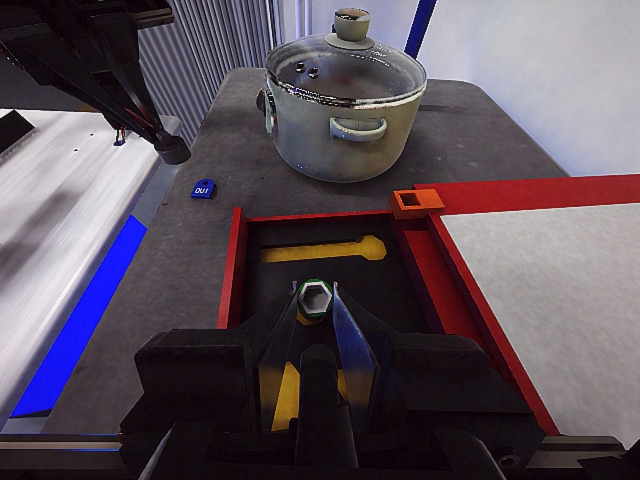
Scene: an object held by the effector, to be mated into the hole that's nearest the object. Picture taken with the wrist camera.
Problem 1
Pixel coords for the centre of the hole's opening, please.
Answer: [309, 306]

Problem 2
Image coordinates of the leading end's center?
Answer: [314, 304]

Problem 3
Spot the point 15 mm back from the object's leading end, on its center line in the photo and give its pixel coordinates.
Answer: [314, 299]

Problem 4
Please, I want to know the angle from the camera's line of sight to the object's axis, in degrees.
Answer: 10

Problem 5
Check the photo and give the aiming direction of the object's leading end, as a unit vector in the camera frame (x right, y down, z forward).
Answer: [-0.05, 0.46, 0.89]

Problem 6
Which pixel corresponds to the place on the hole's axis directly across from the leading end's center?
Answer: [309, 304]

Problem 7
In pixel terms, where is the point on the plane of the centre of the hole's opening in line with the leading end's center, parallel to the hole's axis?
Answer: [314, 306]

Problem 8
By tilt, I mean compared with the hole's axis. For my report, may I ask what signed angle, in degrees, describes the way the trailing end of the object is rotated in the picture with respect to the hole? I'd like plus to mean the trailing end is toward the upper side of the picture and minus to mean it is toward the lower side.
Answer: -5°

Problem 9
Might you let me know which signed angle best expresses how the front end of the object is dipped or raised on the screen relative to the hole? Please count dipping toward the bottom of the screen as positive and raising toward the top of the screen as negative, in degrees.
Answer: -5°

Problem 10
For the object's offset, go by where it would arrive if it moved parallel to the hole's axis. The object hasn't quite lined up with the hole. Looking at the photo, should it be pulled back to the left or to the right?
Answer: It should be pulled back to the left.

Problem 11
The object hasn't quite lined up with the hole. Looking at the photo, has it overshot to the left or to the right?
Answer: It has overshot to the right.

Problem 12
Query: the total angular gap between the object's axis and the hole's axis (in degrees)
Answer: 5

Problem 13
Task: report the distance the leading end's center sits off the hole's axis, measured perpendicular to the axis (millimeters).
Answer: 3.0
